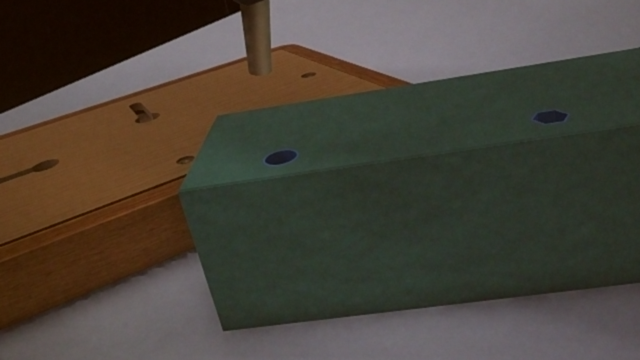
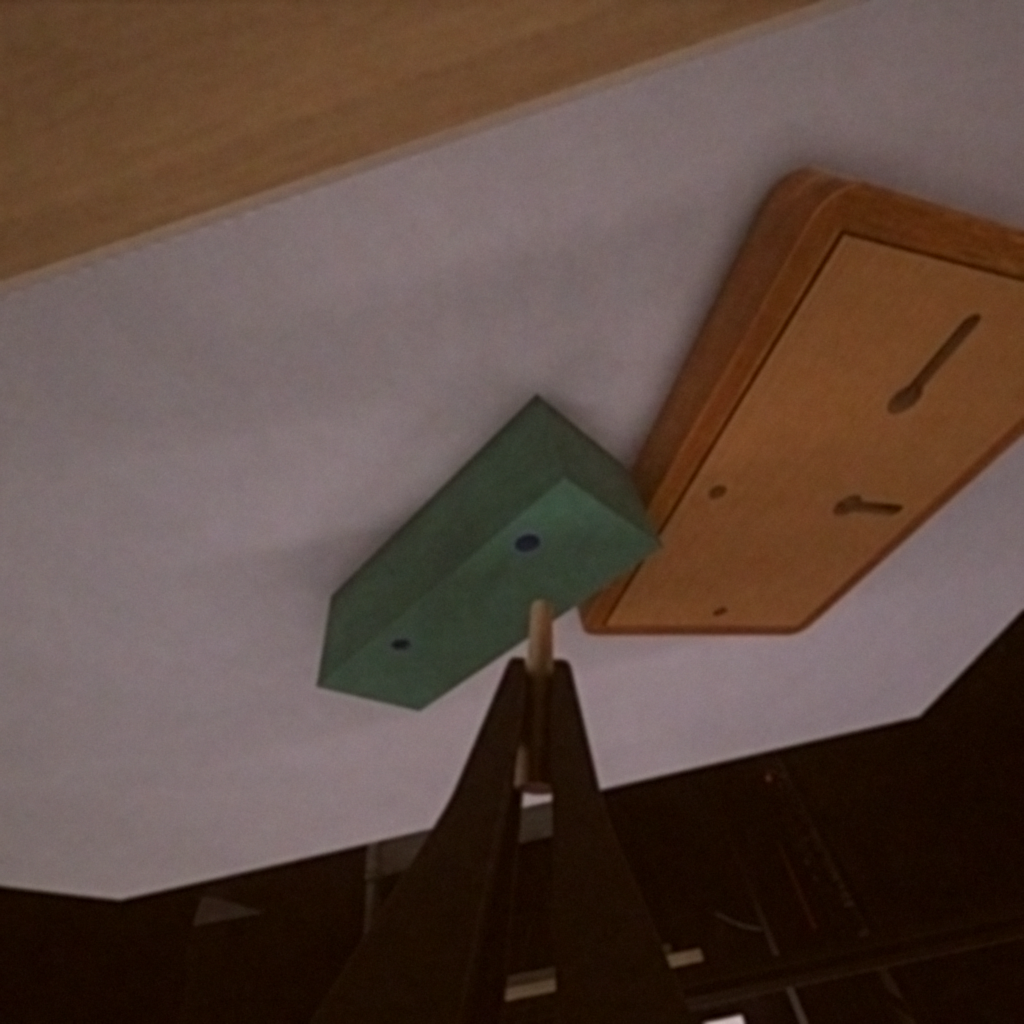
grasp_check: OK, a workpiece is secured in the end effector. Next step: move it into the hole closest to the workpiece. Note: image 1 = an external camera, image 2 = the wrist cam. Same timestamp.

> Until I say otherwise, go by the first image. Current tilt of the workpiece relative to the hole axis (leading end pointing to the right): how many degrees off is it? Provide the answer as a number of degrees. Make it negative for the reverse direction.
-8
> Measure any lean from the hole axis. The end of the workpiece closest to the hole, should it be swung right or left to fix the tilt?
It should be swung right.
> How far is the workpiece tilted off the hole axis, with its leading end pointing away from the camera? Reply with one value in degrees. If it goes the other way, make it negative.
+10
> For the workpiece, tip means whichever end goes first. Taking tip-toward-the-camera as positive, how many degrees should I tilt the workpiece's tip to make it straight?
10 degrees
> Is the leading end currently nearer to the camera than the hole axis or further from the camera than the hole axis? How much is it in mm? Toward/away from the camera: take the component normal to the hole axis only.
0 mm
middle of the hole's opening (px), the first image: (280, 157)
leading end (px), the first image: (260, 70)
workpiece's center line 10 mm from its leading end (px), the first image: (256, 26)
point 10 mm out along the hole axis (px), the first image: (271, 117)
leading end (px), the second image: (542, 605)
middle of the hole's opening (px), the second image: (527, 543)
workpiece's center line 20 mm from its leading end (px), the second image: (539, 683)
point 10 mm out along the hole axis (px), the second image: (533, 571)
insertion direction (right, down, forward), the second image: [-0.14, -0.69, 0.71]
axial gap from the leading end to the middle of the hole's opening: 21 mm
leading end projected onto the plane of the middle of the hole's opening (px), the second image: (528, 543)
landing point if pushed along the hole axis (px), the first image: (280, 156)
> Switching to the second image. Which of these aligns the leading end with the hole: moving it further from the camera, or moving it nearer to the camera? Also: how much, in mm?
0 mm
